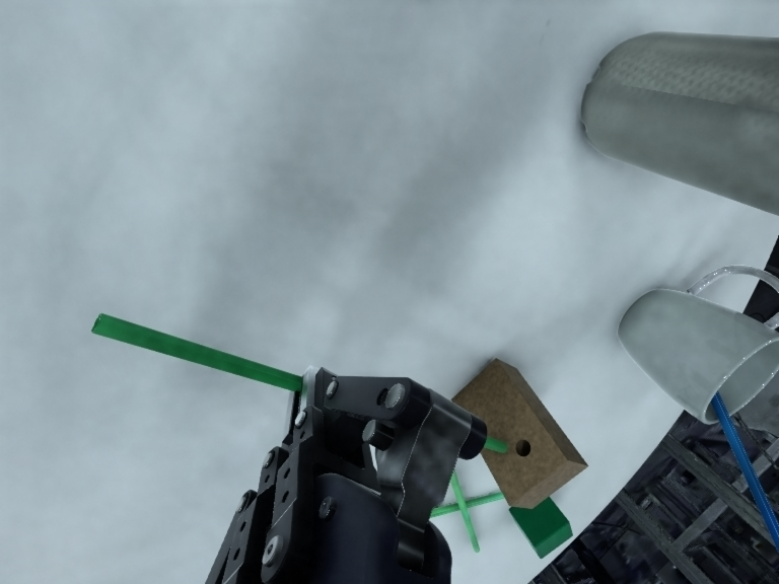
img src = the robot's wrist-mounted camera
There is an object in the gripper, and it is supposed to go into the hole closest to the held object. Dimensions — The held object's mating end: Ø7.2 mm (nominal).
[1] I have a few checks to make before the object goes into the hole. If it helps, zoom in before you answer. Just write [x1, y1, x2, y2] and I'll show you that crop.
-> [460, 390, 570, 500]
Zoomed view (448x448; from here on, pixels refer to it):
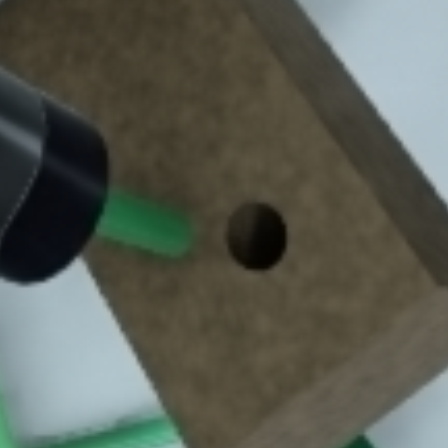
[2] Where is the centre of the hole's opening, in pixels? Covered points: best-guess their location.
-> (256, 236)
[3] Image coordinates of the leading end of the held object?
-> (173, 233)
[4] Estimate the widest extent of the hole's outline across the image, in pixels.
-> 71 px
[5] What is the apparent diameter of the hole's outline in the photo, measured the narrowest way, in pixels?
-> 61 px
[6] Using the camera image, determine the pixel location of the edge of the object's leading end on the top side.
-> (177, 211)
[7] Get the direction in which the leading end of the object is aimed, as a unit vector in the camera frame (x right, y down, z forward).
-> [0.70, 0.38, 0.60]
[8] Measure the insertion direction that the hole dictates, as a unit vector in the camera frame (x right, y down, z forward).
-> [0.70, 0.37, 0.62]
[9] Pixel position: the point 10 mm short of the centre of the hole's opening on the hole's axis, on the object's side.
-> (225, 227)
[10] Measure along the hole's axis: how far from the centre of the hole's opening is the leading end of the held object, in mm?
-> 9.9 mm
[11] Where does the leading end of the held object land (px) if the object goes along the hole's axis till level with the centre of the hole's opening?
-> (204, 241)
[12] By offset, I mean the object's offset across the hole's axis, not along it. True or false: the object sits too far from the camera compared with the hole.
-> True
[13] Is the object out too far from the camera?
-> Yes
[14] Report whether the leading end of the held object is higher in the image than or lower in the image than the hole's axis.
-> lower
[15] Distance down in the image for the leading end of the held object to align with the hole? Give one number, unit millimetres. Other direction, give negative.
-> -3.2
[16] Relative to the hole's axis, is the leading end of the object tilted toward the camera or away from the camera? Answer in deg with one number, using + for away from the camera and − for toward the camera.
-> -0.8
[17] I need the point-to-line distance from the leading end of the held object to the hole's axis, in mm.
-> 9.8 mm
